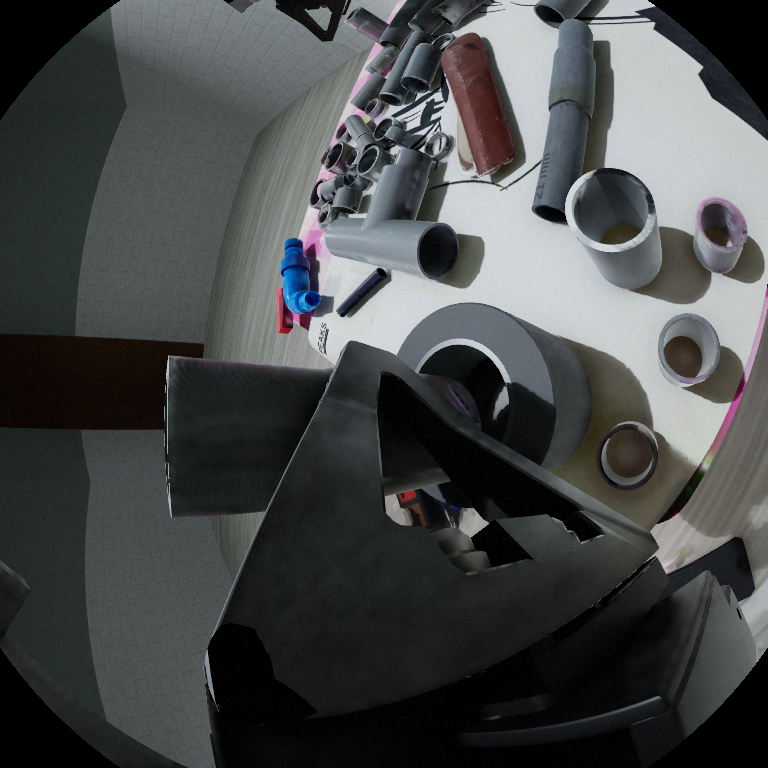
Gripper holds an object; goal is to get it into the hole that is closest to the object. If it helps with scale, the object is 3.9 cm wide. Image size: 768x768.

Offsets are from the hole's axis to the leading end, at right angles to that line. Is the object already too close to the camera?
No

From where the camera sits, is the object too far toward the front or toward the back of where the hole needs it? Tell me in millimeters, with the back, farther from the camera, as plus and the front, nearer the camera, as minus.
+7 mm

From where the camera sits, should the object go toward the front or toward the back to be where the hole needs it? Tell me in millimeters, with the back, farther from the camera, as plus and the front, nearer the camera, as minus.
-7 mm

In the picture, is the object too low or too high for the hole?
It's too low in the picture.

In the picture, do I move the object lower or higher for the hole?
Move it higher in the picture.

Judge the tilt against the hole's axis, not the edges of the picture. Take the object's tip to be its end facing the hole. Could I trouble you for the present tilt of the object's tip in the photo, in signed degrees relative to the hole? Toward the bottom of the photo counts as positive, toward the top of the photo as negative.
+2°
